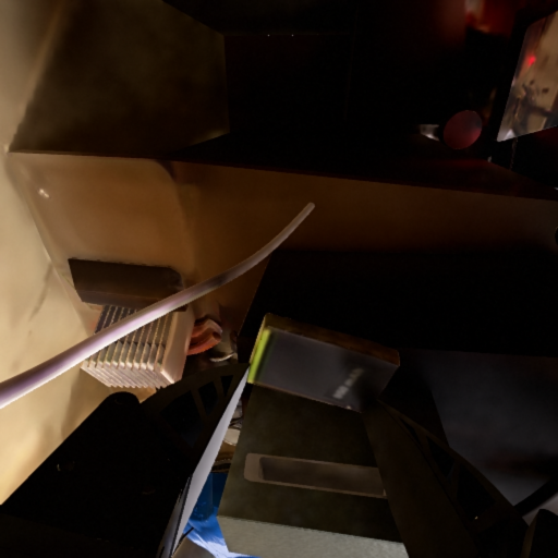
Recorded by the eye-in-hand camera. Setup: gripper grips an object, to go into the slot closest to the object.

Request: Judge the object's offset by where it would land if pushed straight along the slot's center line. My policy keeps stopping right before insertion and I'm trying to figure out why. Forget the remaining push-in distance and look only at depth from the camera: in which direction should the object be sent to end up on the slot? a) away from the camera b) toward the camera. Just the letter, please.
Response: b
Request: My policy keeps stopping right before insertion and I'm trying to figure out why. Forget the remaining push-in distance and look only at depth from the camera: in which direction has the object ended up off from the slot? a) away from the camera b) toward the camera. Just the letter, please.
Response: a
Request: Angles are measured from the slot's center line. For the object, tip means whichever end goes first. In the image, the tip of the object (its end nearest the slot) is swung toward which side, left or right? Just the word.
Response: left
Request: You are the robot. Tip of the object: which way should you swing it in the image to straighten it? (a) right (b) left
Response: a
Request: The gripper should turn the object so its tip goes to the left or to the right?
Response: So the tip goes to the right.
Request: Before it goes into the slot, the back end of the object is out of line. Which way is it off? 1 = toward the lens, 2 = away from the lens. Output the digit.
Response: 1
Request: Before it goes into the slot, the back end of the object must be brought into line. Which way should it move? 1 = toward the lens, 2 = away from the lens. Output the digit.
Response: 2
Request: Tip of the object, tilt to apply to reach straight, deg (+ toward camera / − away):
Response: 4°
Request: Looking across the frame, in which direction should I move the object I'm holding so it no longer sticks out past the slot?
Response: To the right.
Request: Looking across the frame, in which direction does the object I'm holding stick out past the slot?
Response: To the left.
